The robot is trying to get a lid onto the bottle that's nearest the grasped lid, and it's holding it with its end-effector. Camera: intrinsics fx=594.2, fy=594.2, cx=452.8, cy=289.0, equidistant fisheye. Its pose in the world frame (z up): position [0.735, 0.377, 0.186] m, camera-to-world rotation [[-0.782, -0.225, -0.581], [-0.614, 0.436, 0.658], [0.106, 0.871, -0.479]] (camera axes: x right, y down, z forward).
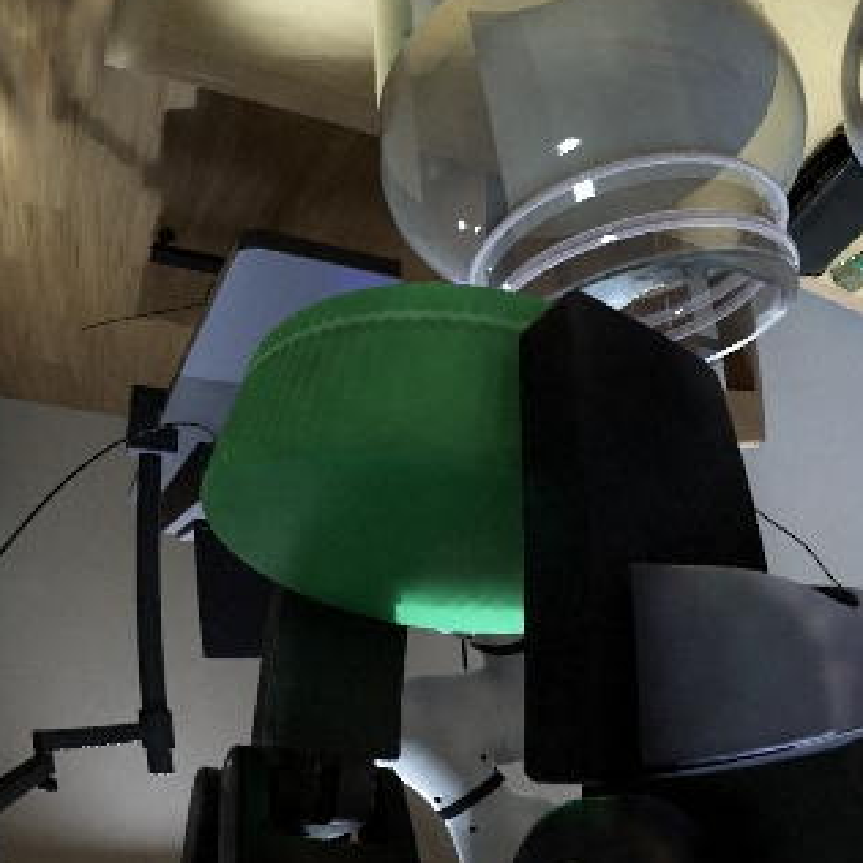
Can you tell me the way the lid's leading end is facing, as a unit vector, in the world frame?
[-0.36, 0.11, -0.93]
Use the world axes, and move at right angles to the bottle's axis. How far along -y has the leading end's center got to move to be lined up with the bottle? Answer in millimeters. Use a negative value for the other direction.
18
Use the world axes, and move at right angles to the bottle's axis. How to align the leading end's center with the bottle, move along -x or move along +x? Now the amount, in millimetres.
26 mm -x
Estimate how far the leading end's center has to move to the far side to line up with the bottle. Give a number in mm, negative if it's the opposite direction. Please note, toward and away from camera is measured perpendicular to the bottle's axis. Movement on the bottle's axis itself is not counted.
9
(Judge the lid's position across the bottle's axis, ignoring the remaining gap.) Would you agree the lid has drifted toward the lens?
Yes
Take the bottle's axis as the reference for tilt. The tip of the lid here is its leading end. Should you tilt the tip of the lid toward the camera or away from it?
toward
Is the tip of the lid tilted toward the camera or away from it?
away
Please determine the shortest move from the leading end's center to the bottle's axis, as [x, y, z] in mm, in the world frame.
[-25.8, -18.5, 0.0]
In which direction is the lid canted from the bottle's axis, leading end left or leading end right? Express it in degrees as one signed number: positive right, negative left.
8
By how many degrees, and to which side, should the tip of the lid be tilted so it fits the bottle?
8° to the left
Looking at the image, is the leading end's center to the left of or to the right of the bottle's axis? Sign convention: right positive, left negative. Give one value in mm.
-31
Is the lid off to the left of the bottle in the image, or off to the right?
It's off to the left.
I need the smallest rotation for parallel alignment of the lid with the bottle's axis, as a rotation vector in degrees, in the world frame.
[-7, -21, 0]
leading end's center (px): [456, 443]
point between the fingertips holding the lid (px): [452, 443]
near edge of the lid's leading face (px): [399, 281]
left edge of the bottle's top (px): [497, 365]
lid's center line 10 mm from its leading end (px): [448, 508]
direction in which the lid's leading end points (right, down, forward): [0.11, -0.68, 0.73]
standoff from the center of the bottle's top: 13 mm
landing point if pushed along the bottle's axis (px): [446, 353]
